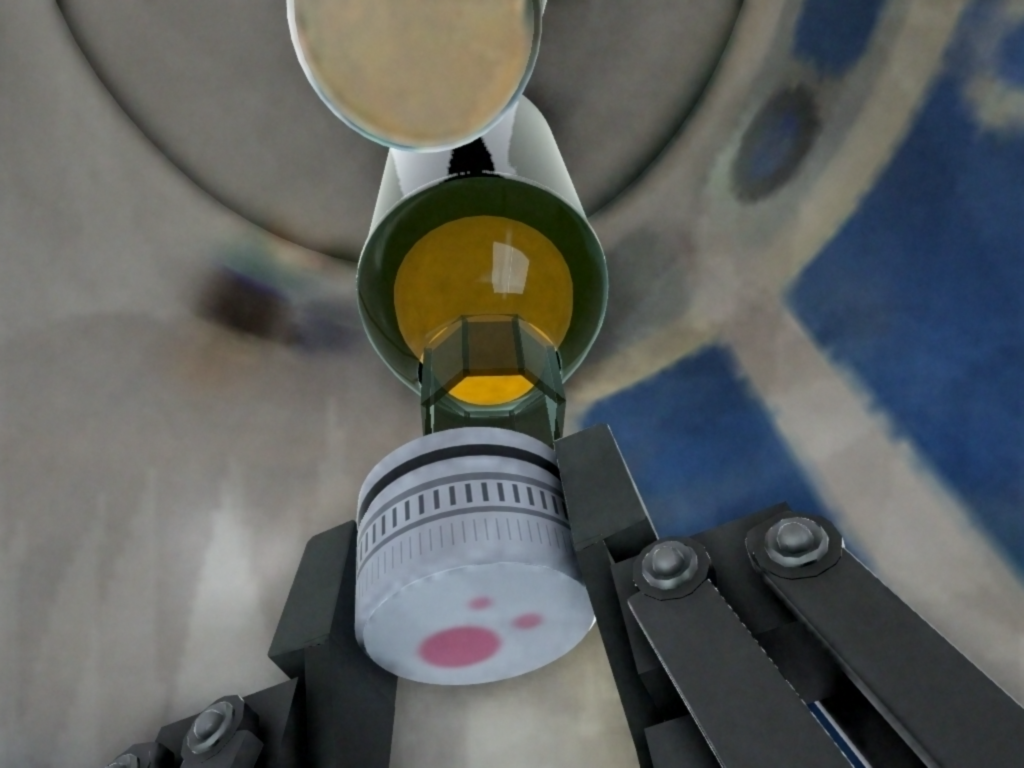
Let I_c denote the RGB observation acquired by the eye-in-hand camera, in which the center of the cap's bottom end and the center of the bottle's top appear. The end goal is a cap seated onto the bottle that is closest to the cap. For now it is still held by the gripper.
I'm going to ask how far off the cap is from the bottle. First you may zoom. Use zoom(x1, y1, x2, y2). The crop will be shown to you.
zoom(310, 310, 730, 730)
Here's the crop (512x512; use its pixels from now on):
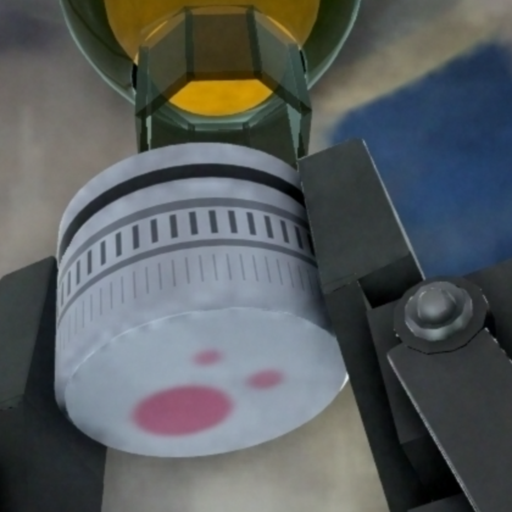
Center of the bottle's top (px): (224, 140)
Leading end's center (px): (192, 235)
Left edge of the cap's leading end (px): (59, 250)
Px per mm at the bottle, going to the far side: 5.8
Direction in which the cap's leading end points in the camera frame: [-0.14, -0.65, 0.75]
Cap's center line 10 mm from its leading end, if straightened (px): (193, 311)
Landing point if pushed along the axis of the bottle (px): (190, 141)
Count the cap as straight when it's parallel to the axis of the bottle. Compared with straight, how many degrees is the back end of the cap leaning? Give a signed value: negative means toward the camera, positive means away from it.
+3°
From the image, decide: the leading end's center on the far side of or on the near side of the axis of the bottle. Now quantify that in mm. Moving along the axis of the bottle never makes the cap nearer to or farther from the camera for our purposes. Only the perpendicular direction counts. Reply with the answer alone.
0.2 mm to the near side
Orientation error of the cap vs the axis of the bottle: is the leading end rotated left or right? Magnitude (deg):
4 deg left
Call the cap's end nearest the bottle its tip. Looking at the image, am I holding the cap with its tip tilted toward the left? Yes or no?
Yes
